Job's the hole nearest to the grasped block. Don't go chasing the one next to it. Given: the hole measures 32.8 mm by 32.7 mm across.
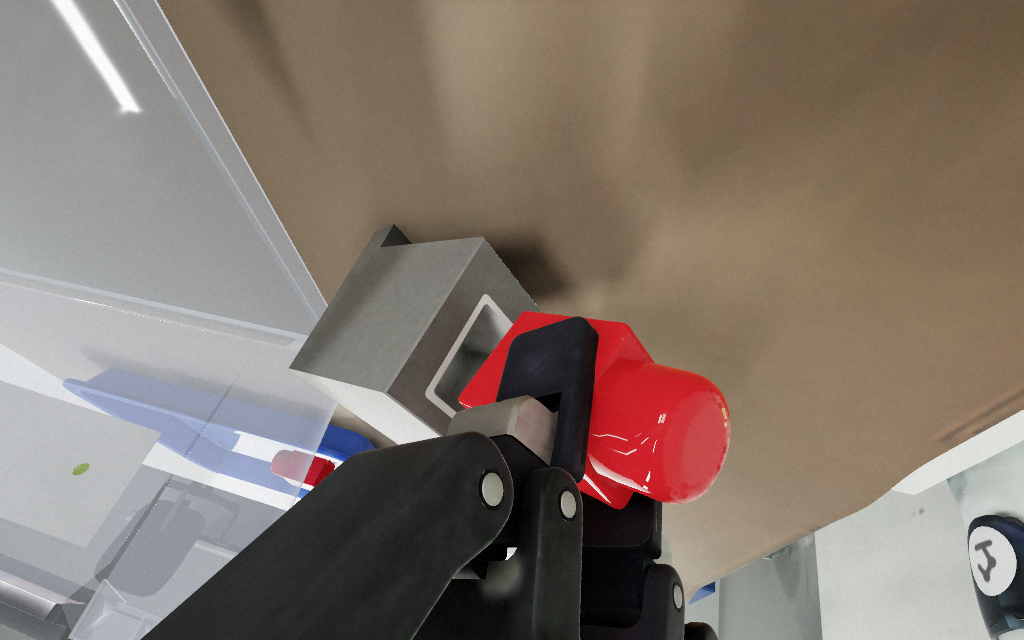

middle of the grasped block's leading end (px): [523, 386]
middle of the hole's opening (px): [490, 374]
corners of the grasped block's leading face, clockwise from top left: [524, 308], [580, 376], [523, 462], [455, 399]
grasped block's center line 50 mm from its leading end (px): [673, 435]
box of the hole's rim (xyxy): [432, 302, 537, 444]
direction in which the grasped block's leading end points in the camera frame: [-0.60, -0.09, 0.80]
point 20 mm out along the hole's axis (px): [539, 383]
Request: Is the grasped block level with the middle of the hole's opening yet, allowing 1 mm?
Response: no
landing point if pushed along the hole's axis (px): [481, 379]
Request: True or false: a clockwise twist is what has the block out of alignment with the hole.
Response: True
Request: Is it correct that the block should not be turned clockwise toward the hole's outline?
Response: Yes
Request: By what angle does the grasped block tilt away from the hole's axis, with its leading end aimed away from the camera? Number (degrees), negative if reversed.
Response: 10
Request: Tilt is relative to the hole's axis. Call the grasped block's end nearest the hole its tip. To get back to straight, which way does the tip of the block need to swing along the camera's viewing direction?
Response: Toward the camera
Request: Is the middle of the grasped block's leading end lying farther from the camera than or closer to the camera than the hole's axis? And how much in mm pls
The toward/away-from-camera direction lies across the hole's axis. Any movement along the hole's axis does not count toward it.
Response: closer, 3.7 mm
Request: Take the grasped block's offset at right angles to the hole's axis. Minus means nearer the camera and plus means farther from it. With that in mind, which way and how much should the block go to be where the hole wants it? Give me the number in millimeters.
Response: +3.7 mm
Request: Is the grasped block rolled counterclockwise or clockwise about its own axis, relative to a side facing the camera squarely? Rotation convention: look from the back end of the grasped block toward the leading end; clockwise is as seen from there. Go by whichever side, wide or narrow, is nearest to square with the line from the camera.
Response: clockwise
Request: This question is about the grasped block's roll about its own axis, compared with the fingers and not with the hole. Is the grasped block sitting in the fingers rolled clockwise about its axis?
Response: yes
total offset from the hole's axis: 4.1 mm
